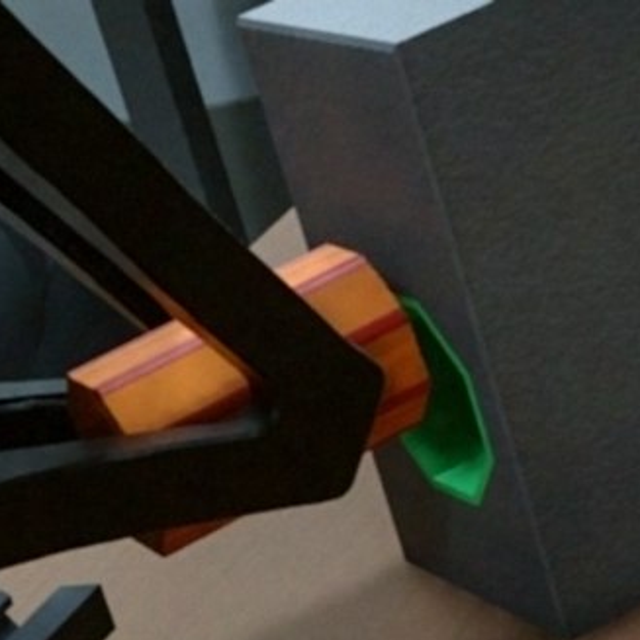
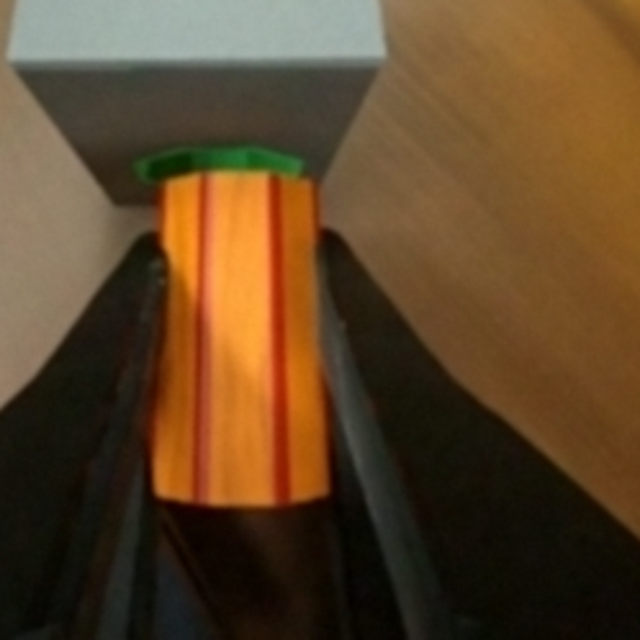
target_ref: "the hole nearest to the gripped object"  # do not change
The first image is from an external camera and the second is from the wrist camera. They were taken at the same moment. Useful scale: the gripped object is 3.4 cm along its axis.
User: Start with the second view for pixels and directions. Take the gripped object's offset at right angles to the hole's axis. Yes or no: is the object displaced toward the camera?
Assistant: Yes
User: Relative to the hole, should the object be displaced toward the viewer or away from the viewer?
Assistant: Away from the viewer
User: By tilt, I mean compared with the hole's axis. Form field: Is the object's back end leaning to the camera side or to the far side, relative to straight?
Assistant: The back end leans 2° to the far side.
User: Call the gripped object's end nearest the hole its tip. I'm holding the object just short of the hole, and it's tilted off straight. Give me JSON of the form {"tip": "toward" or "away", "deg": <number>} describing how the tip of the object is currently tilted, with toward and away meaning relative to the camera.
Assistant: {"tip": "toward", "deg": 2}
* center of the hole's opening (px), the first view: (425, 396)
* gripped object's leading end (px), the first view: (376, 333)
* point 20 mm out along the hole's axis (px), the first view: (275, 467)
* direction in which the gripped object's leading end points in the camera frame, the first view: [0.86, -0.45, 0.25]
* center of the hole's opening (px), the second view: (218, 171)
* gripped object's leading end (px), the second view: (239, 187)
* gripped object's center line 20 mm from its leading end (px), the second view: (239, 349)
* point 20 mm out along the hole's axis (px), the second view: (218, 312)
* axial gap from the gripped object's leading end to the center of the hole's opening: 4.8 mm
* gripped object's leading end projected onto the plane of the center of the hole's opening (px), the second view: (238, 153)
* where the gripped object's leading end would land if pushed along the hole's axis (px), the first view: (412, 316)
